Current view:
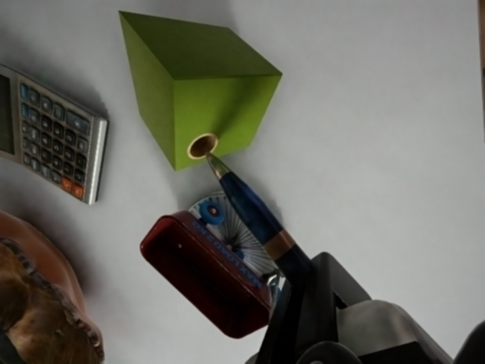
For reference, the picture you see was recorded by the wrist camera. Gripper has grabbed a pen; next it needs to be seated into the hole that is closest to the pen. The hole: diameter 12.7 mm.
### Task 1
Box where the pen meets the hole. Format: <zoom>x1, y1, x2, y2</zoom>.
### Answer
<zoom>160, 120, 270, 230</zoom>
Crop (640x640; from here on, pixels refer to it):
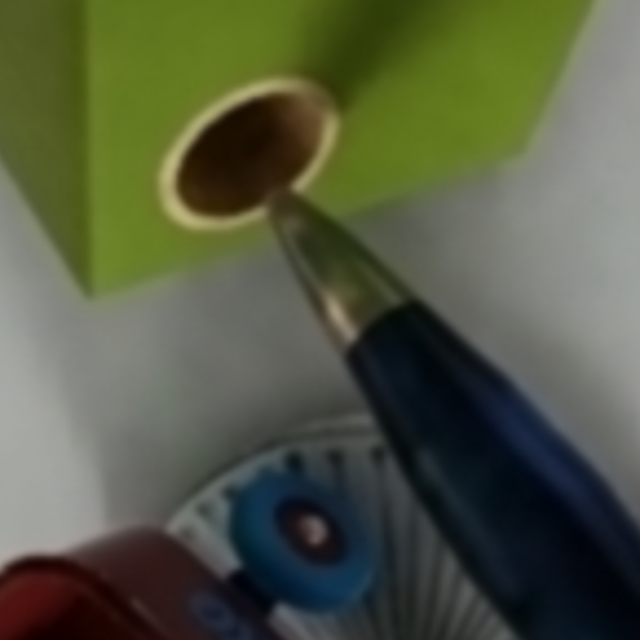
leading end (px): (277, 196)
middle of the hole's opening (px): (252, 158)
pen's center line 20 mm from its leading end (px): (427, 388)
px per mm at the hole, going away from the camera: 7.8
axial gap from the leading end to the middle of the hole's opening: 3 mm
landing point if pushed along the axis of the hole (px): (257, 169)
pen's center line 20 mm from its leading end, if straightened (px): (422, 393)
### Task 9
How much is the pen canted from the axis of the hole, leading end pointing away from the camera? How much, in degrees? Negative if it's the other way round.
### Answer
0
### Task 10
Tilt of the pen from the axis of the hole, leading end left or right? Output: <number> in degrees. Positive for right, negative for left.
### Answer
-1
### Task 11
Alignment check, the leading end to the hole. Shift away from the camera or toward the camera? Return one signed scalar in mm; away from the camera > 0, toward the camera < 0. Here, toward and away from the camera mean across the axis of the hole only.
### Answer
-2
